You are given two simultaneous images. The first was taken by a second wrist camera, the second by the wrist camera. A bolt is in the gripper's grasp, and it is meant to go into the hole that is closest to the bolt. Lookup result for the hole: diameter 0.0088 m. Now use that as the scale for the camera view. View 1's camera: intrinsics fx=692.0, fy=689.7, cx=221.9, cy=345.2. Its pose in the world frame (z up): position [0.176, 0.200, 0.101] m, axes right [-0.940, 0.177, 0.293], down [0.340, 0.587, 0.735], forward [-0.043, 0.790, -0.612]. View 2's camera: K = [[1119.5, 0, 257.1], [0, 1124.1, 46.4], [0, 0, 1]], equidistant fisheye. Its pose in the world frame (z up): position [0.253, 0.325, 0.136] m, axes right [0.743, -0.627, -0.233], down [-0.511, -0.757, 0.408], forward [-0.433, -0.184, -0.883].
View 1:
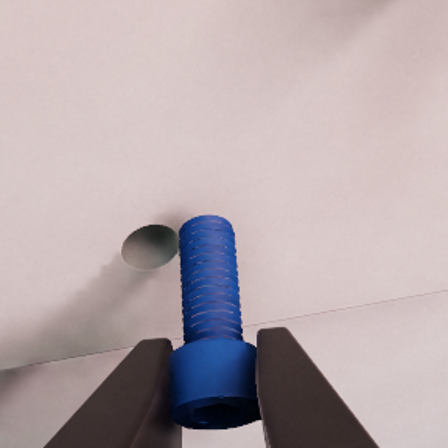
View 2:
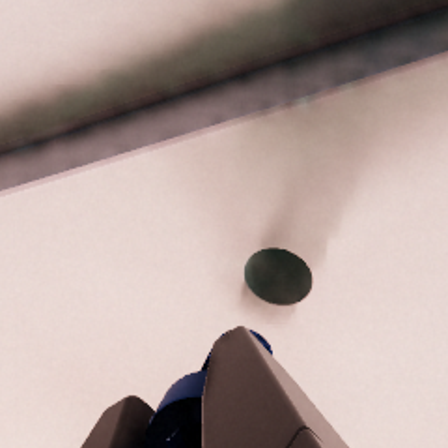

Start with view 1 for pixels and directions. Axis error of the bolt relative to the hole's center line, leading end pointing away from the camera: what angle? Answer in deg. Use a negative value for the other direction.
-11
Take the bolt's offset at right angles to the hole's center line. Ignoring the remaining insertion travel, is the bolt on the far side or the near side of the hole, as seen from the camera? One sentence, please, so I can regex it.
It is on the near side.
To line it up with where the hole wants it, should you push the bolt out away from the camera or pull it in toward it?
Push out
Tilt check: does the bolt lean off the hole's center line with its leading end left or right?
right
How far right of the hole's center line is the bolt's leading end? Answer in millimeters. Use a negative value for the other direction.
8.7
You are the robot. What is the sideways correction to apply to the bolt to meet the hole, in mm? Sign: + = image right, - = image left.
-8.7 mm
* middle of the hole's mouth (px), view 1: [150, 248]
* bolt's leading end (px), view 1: [206, 231]
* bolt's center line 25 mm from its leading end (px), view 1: [216, 390]
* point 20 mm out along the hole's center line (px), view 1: [184, 342]
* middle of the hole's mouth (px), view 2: [278, 277]
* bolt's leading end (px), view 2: [242, 355]
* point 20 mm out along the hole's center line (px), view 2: [240, 376]
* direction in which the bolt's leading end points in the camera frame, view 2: [0.15, -0.10, 0.98]
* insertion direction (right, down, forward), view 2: [0.23, -0.41, 0.88]
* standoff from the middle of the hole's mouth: 5.8 mm
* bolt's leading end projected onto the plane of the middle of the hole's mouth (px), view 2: [253, 328]
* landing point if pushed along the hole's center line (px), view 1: [195, 207]
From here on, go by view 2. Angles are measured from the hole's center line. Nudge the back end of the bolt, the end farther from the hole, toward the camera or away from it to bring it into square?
Away from it
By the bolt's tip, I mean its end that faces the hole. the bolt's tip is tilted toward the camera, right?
no
